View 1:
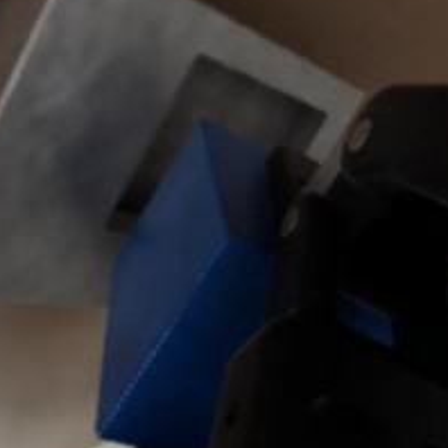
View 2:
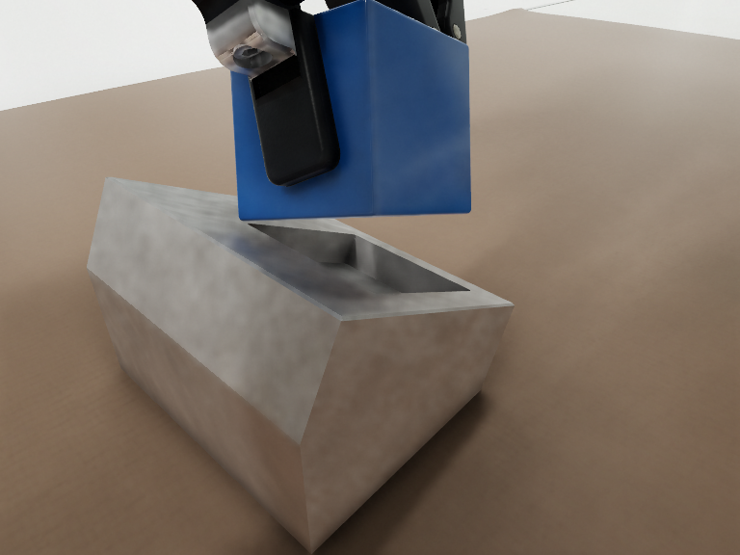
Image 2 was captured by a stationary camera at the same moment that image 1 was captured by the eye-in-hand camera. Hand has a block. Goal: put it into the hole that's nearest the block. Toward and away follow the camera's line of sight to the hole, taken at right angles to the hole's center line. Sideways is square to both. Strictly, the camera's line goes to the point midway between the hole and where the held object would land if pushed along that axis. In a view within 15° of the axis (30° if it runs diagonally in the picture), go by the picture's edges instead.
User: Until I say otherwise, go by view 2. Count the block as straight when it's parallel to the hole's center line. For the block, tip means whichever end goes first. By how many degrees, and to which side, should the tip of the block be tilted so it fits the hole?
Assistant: 20° to the left
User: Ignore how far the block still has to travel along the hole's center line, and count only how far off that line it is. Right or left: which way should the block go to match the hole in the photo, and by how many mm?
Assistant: Right, 5 mm
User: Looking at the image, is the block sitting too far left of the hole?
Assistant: Yes
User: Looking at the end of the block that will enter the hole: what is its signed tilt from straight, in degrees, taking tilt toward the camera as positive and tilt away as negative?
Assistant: 8°
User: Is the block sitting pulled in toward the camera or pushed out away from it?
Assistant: Pulled in toward the camera, 10 mm.
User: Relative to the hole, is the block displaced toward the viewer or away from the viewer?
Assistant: Toward the viewer
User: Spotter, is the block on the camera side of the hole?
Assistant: Yes
